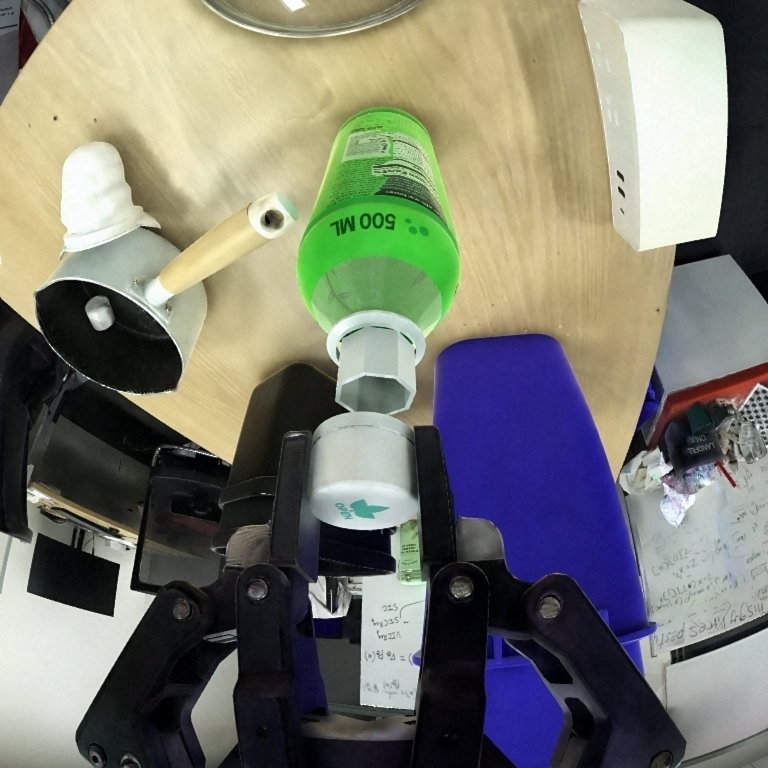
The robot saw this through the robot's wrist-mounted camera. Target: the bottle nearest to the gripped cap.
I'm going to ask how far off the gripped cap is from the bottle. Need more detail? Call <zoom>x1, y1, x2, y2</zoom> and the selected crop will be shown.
<zoom>280, 330, 490, 540</zoom>
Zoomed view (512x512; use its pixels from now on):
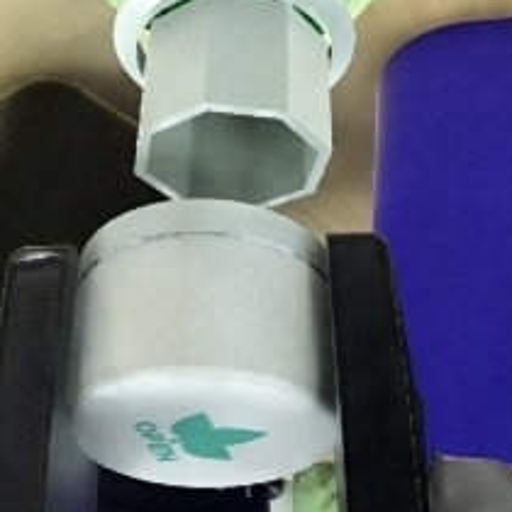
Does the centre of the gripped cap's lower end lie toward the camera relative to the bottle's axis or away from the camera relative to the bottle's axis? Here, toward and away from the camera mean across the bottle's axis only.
away
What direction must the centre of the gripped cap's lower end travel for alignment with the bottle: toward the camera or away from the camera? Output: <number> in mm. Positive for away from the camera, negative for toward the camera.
-3.4
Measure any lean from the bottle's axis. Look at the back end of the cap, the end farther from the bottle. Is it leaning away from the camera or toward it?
Toward it
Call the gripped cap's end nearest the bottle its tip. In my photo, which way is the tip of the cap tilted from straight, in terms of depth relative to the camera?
Away from the camera
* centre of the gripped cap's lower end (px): (206, 277)
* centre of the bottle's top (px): (230, 162)
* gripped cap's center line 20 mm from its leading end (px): (202, 433)
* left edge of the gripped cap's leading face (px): (79, 272)
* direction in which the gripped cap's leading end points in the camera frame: [-0.01, -0.73, 0.68]
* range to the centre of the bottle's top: 11.3 cm
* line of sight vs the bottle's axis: 57°
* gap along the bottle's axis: 13.9 mm
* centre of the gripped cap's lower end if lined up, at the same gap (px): (226, 265)
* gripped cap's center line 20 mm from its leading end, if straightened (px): (199, 441)
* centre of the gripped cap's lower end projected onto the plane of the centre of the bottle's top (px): (210, 176)
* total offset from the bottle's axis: 4.1 mm
